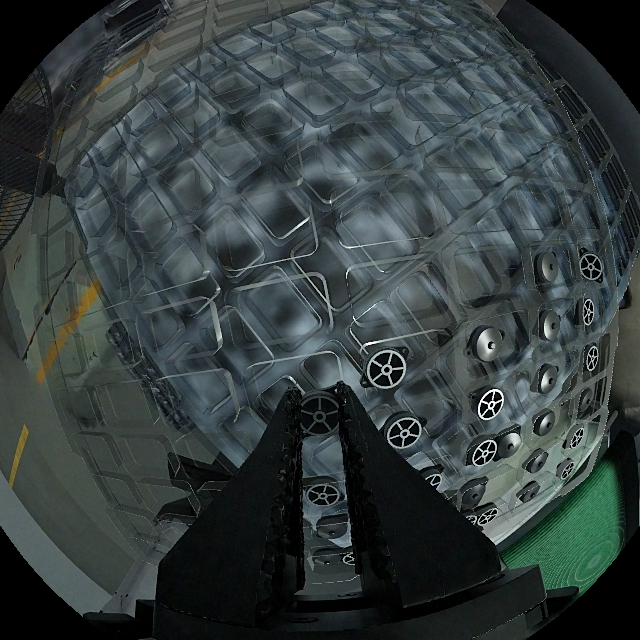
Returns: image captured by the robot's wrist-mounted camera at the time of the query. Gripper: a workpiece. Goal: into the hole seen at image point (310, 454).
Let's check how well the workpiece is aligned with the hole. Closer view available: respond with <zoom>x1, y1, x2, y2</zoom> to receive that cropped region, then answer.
<zoom>190, 270, 500, 580</zoom>
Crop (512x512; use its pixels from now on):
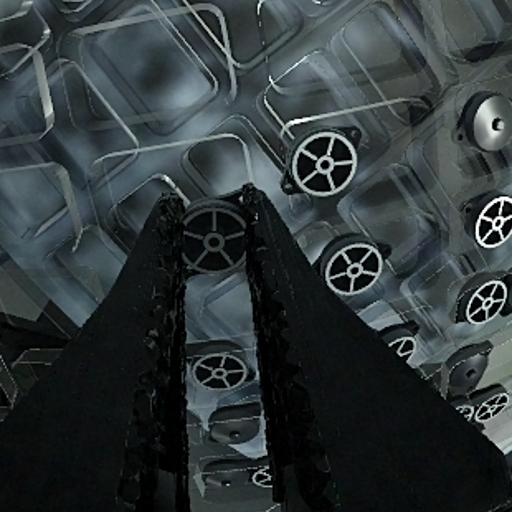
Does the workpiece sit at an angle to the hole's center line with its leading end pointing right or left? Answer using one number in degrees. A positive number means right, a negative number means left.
0
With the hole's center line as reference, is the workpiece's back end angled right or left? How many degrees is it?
0°
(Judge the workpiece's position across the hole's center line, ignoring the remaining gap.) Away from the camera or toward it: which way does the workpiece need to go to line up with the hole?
away
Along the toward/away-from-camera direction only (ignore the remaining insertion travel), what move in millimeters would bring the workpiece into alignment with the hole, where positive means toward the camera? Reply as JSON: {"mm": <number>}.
{"mm": -25}
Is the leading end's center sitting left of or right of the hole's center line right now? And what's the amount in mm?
right, 3 mm
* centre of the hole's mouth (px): (198, 304)
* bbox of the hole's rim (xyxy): [114, 251, 279, 346]
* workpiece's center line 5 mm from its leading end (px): (214, 239)
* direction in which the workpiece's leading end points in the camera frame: [0.00, -0.02, 1.00]
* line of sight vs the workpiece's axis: 21°
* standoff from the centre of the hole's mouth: 4 mm
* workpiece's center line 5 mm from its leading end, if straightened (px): (214, 240)
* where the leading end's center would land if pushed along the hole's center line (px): (214, 225)
